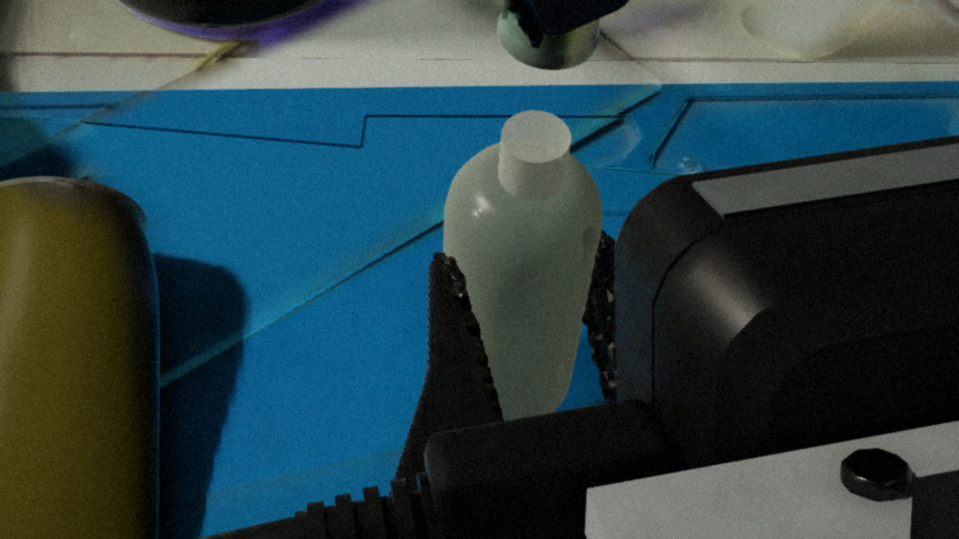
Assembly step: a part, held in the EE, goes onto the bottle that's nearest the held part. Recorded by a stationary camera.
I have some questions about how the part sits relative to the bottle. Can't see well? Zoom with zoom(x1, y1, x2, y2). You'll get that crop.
zoom(440, 0, 710, 270)
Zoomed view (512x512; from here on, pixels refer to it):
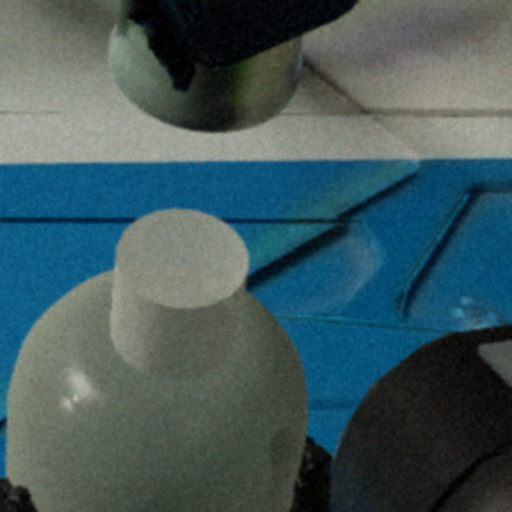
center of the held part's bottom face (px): (203, 67)
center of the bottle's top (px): (182, 257)
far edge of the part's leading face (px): (210, 6)
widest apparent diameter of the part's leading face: 193 px
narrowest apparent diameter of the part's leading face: 127 px
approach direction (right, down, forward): [-0.03, 0.57, 0.82]
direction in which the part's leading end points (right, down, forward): [-0.08, 0.61, 0.79]
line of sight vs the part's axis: 50°
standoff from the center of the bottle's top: 15 mm
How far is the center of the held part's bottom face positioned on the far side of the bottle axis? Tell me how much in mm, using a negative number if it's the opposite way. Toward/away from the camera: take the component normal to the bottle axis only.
+6
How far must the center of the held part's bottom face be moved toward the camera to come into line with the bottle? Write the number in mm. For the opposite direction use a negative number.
+6
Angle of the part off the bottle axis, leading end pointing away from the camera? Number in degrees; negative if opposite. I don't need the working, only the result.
-3
